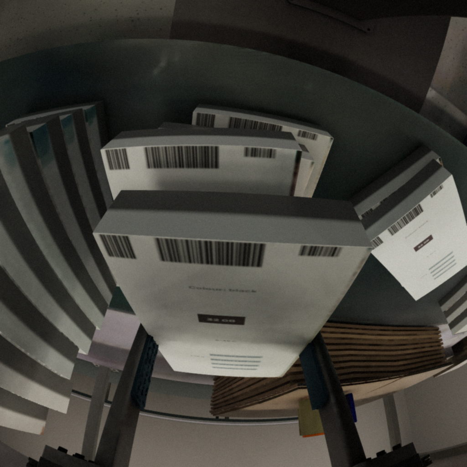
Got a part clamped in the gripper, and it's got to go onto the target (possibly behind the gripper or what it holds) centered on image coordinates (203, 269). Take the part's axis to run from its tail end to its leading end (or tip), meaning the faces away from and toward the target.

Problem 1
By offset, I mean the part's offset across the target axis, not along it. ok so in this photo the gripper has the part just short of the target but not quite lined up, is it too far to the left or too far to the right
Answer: too far to the right
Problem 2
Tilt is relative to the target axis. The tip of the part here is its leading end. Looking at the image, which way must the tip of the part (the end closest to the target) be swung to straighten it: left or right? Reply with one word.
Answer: left
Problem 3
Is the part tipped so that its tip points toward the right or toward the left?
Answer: Its tip points toward the right.
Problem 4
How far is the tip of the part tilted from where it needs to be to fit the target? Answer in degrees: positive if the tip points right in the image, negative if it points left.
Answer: +2°
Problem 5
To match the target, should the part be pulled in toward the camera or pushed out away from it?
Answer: Pulled in
